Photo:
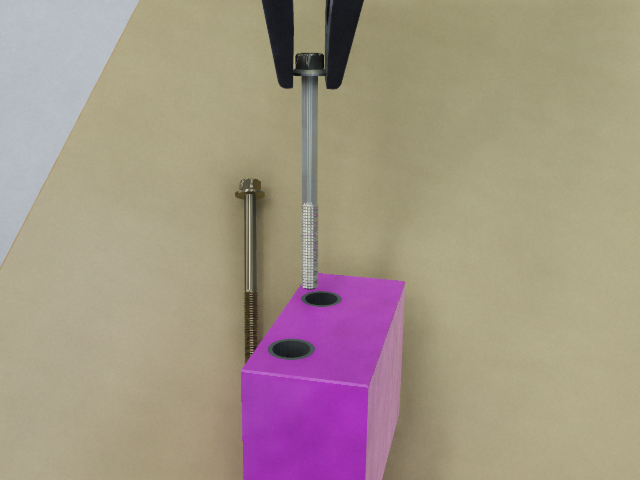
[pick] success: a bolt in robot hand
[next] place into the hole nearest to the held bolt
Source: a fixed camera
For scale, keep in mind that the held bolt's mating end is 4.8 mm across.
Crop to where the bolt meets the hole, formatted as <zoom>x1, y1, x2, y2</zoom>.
<zoom>250, 170, 430, 350</zoom>
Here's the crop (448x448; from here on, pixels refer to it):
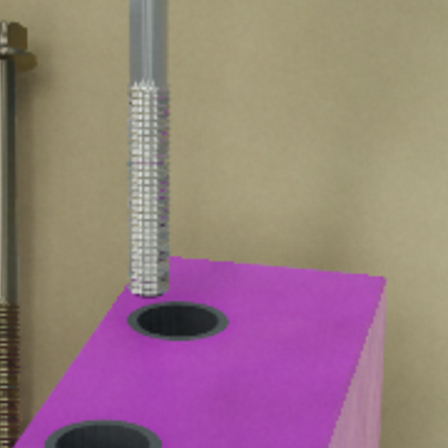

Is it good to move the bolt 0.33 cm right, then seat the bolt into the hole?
Yes. It's already straight, so go ahead.
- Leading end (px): [148, 293]
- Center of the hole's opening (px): [177, 320]
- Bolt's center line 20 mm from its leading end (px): [148, 121]
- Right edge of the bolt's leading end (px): [170, 293]
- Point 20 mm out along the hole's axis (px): [179, 153]
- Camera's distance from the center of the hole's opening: 21.8 cm
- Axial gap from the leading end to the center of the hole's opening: 0.39 cm
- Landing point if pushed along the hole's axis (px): [148, 324]
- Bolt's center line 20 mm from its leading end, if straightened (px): [149, 122]
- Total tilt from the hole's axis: 1°
